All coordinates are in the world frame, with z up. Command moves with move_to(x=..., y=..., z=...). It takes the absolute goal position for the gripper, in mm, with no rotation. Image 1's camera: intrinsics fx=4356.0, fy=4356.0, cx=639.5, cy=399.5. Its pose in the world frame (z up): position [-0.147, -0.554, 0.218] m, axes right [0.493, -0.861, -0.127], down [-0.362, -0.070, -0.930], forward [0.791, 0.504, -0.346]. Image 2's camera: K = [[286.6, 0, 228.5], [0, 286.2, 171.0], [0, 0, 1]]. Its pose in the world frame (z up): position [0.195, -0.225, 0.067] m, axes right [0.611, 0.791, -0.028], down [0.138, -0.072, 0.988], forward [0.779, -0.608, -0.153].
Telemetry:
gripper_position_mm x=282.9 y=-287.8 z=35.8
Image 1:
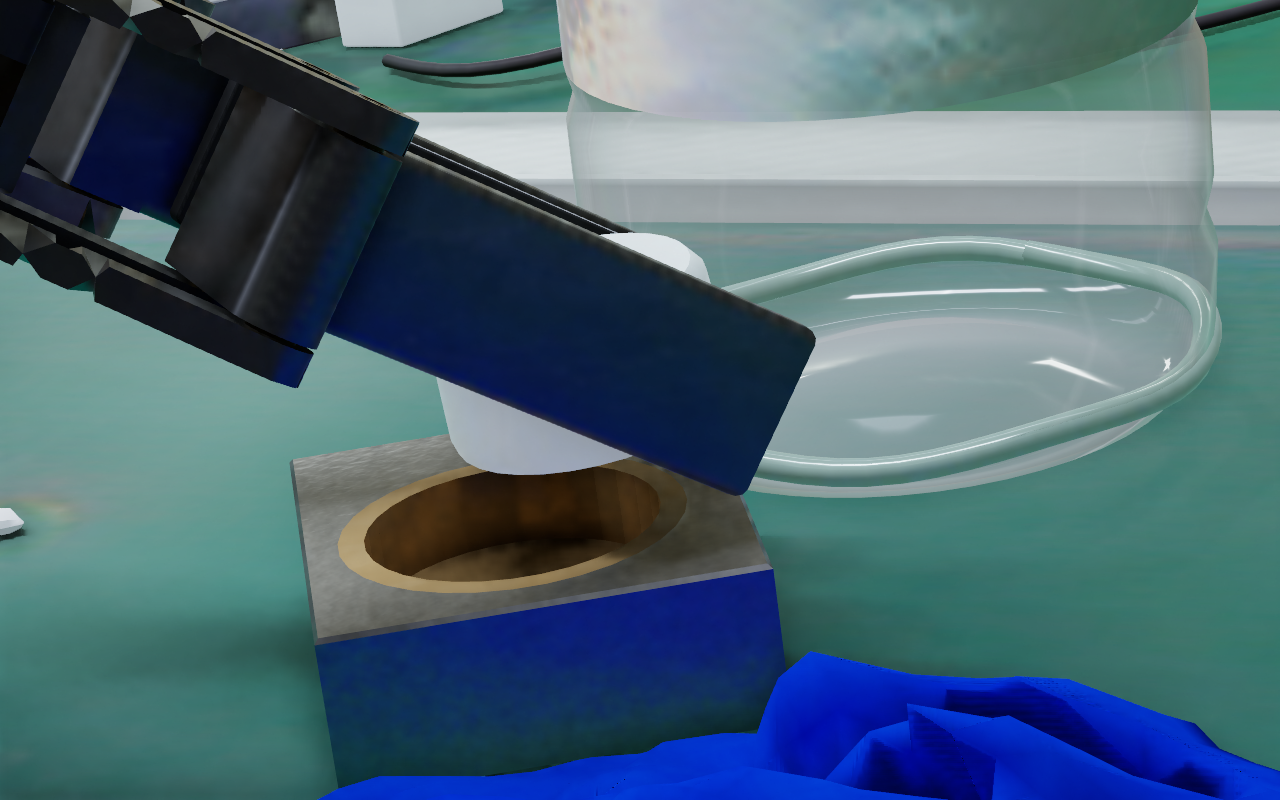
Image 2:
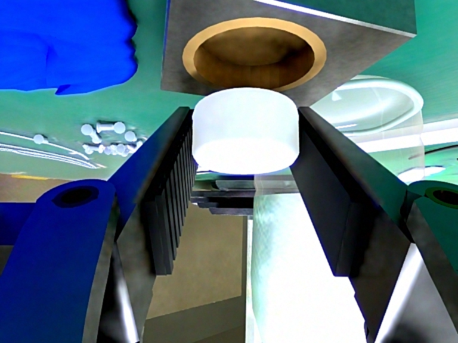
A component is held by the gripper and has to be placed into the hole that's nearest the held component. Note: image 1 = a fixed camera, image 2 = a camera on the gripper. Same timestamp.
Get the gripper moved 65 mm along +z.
move_to(x=282.9, y=-287.8, z=100.8)
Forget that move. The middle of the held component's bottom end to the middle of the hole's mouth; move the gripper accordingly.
move_to(x=274.4, y=-279.1, z=24.0)
